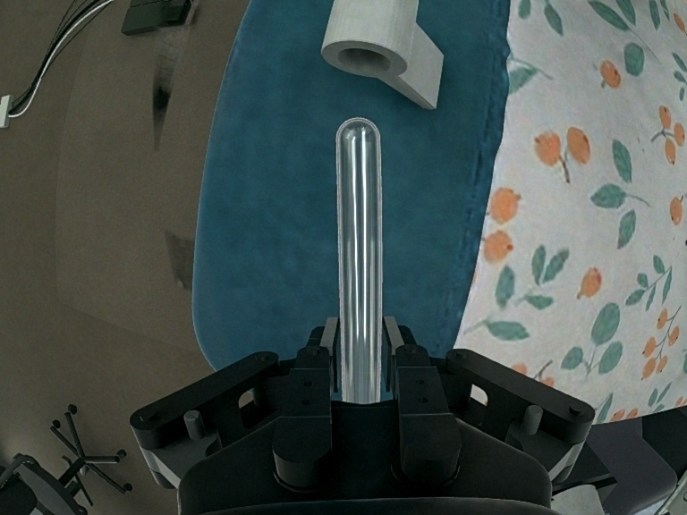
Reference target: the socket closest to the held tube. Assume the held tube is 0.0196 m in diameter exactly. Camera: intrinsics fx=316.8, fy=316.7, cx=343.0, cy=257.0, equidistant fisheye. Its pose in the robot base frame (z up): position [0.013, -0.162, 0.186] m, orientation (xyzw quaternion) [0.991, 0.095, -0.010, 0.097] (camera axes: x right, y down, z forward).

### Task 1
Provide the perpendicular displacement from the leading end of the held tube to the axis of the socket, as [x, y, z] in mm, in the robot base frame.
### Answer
[-1.8, 0.0, 7.5]
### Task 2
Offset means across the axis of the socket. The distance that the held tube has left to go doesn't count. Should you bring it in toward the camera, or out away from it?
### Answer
In toward the camera
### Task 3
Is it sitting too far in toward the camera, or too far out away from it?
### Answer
Too far out away from it
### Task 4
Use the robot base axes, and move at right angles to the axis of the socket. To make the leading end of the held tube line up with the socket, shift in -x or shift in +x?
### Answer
-x
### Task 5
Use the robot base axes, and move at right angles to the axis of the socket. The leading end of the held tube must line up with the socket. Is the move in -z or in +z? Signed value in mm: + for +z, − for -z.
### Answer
7.5
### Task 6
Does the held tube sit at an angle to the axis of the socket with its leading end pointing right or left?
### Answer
Left
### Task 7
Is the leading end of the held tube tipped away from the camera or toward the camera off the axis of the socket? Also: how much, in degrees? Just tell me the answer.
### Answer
2° away
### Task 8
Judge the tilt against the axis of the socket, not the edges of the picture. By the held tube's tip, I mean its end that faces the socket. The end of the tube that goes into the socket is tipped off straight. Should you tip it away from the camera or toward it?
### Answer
toward
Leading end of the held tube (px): (357, 118)
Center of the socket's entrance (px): (364, 60)
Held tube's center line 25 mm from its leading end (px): (358, 172)
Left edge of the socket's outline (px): (336, 56)
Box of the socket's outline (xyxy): [336, 48, 391, 72]
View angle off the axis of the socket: 66°
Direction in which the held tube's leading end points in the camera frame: [-0.02, -0.99, -0.17]
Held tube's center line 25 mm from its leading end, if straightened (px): (347, 171)
